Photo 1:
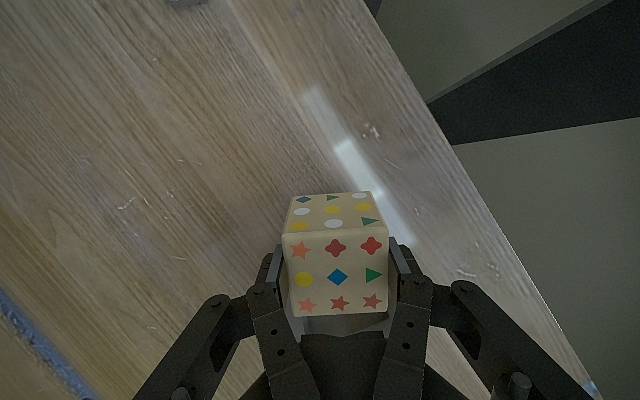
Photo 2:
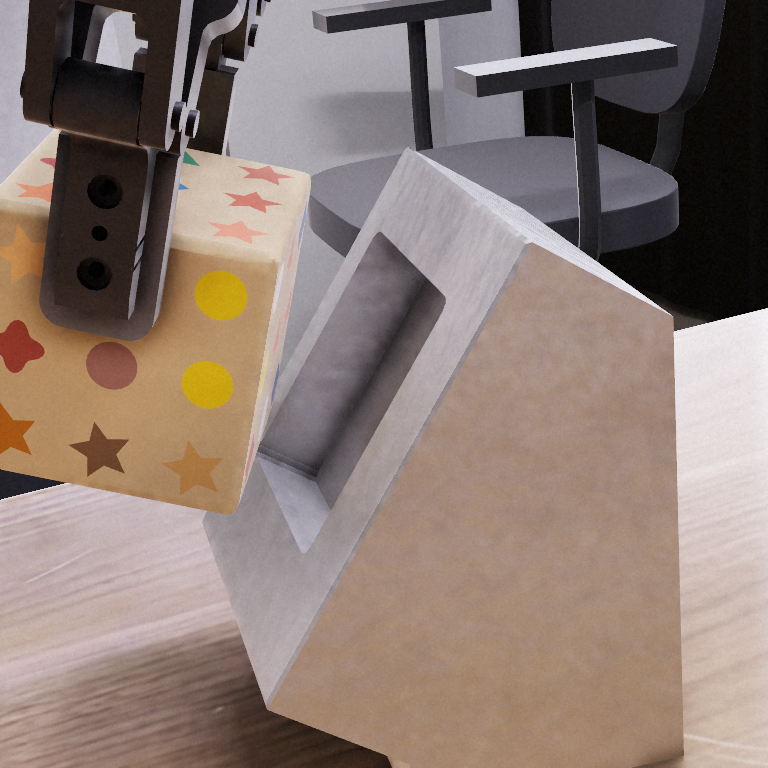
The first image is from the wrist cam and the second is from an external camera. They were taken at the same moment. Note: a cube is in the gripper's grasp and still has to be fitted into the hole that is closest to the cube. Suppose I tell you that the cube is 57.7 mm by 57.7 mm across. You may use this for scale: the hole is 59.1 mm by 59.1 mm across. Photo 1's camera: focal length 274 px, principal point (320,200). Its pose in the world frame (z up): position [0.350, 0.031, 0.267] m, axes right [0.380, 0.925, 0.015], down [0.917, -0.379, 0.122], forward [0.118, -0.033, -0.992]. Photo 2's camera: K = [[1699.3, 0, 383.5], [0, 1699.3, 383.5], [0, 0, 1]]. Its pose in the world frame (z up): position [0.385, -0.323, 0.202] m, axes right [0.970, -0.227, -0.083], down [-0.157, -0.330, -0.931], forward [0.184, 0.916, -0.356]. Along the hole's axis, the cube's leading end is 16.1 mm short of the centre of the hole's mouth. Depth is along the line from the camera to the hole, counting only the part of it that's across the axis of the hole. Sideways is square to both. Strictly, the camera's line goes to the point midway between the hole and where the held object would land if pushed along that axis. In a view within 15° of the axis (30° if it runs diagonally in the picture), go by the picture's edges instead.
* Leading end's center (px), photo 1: (337,284)
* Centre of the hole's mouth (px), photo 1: (336,295)
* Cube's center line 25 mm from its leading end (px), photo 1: (335,253)
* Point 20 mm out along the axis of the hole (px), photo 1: (329,282)
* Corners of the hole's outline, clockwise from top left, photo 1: (293,277), (359,249), (391,317), (308,351)
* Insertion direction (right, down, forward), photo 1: [0.30, 0.68, 0.66]
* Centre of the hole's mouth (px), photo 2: (343,383)
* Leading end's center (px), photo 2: (276,339)
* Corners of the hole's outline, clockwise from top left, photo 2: (378,228), (449,300), (304,558), (254,453)
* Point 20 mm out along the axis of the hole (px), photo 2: (261,344)
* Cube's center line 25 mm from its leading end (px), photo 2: (160,315)
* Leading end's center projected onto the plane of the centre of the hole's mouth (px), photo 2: (342,370)
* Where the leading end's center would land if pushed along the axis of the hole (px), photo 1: (343,294)
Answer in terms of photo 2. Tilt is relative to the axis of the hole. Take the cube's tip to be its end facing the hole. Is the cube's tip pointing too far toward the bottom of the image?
No
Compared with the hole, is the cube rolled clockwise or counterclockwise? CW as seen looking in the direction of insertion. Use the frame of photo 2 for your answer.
Clockwise
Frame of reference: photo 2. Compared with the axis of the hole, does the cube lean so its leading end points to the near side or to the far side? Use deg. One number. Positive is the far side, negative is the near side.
-21
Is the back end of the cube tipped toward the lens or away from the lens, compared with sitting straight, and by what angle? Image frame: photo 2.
Away from the lens, 21°
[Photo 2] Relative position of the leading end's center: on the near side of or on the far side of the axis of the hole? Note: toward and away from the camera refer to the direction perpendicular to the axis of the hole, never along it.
Far side
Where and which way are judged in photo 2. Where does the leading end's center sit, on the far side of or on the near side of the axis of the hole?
Far side
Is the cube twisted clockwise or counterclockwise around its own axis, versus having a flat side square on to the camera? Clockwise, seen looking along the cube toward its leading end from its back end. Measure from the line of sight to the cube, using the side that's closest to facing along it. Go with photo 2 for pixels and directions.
Clockwise
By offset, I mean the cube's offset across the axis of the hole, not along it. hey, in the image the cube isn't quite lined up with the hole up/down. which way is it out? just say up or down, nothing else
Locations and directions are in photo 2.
up
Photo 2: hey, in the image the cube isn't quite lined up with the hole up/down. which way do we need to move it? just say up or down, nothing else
down
